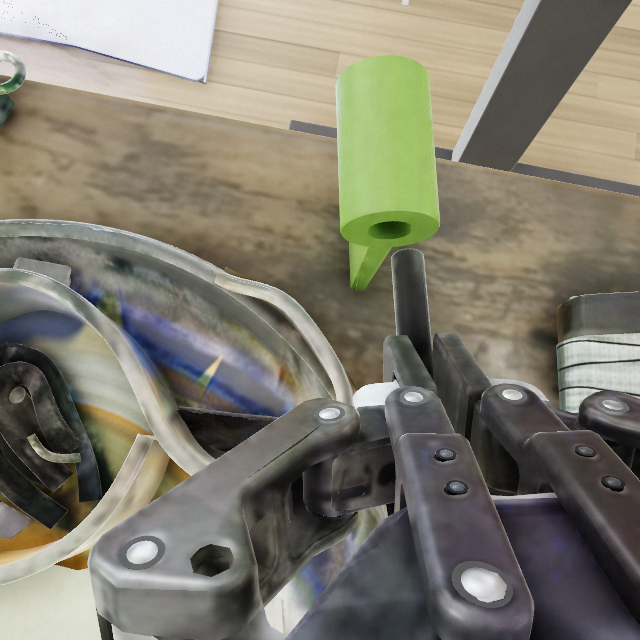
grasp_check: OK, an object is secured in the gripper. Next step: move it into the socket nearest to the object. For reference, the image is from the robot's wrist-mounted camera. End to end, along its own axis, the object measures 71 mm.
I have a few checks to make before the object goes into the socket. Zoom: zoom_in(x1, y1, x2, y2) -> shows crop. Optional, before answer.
zoom_in(300, 150, 540, 390)
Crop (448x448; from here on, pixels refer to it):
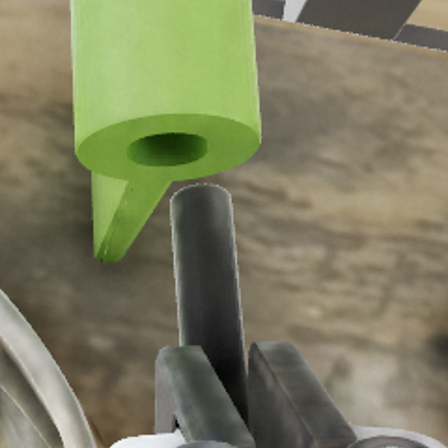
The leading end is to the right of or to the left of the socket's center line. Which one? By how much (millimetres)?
4.9 mm right
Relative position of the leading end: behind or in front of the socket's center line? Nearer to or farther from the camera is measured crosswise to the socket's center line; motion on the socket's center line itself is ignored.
In front
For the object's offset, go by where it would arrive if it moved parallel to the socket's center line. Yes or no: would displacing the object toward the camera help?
No
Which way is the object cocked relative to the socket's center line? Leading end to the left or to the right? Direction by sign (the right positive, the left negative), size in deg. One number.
-1
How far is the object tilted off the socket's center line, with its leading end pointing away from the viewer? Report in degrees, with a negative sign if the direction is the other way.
2
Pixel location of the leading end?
(199, 192)
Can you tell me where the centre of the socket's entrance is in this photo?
(167, 150)
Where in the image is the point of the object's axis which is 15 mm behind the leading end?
(206, 279)
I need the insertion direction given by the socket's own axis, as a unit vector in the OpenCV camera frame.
[-0.02, -0.97, 0.23]
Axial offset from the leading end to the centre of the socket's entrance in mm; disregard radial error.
8.8 mm
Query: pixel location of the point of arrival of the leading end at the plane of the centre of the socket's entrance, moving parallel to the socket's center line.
(196, 142)
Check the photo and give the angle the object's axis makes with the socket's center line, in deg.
2
